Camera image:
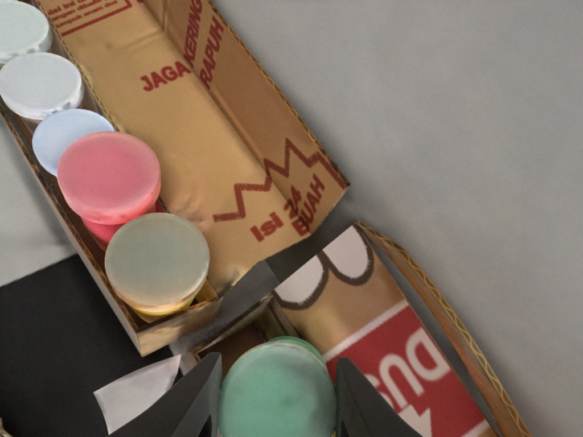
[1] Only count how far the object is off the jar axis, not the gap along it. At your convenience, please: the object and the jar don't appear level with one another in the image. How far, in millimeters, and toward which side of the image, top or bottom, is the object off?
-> Toward the bottom, 5.9 mm

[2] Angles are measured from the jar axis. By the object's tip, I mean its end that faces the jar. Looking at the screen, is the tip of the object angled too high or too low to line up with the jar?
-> Too high

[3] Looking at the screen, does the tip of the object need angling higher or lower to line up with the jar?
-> Lower

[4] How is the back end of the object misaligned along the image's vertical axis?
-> Tilted down

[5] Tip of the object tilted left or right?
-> Right

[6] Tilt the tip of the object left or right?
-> Left

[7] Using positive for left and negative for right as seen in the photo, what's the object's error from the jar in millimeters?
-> +4.7 mm

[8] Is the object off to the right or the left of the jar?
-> It's off to the left.

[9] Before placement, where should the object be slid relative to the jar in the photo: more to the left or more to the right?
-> It should be slid more to the right.
